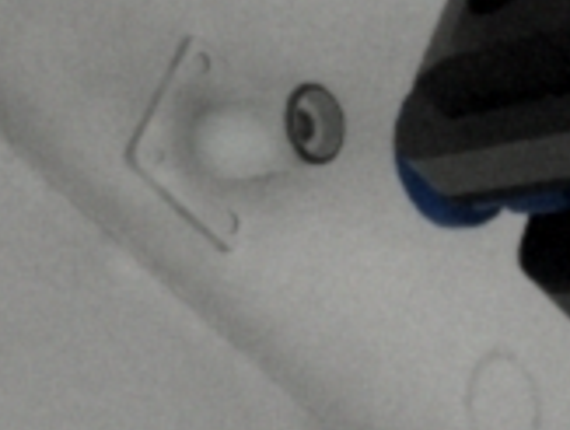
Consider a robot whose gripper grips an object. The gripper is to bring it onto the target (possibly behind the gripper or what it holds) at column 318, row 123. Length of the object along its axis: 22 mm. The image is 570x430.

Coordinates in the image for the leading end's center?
[441, 154]

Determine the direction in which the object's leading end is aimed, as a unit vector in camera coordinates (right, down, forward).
[-0.63, 0.22, 0.75]

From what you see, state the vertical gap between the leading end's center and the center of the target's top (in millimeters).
12.2 mm

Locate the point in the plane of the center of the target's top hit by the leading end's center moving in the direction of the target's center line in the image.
[349, 168]

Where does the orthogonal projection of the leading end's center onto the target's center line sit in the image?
[409, 106]

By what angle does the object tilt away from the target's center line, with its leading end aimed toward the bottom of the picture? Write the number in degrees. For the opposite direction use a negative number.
1

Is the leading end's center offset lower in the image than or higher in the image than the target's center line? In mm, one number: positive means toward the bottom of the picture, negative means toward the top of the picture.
5.1

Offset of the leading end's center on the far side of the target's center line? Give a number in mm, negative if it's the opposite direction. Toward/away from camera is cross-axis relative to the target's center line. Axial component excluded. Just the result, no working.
3.4

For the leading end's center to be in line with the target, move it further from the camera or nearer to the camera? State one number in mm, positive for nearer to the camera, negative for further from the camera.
3.4
